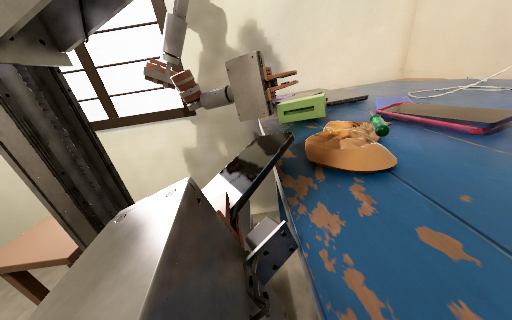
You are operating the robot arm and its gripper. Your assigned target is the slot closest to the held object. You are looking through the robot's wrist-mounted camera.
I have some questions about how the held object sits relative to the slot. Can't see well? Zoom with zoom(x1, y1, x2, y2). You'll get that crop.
zoom(180, 70, 340, 230)
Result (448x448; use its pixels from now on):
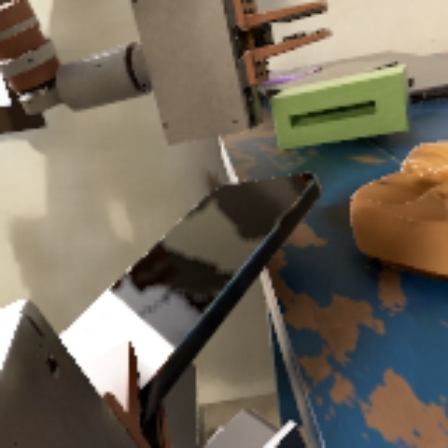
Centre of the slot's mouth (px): [331, 114]
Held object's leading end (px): [268, 185]
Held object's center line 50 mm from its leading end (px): [223, 235]
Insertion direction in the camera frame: [0.39, -0.45, 0.80]
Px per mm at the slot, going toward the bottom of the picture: 1.2
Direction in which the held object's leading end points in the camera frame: [0.54, -0.59, 0.61]
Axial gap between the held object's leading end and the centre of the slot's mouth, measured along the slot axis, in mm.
Hard to tell at this size: roughly 156 to 203 mm. A closer look would help.
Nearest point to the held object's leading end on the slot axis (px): [268, 185]
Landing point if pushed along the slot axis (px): [331, 115]
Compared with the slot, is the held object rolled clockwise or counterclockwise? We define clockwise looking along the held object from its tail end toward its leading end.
Counterclockwise
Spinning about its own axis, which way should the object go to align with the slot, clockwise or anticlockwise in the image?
It should go clockwise.
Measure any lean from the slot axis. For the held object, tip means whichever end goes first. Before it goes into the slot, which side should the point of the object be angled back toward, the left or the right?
It should be angled back toward the left.
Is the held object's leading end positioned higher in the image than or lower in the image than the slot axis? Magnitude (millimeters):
Can't tell exactly from this view: probably between 8.0 mm higher and 2.0 mm lower. I'd look again from closer, or from another side.
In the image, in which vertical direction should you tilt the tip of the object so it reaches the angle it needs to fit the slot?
Down
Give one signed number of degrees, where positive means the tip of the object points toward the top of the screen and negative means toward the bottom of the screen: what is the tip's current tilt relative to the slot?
13
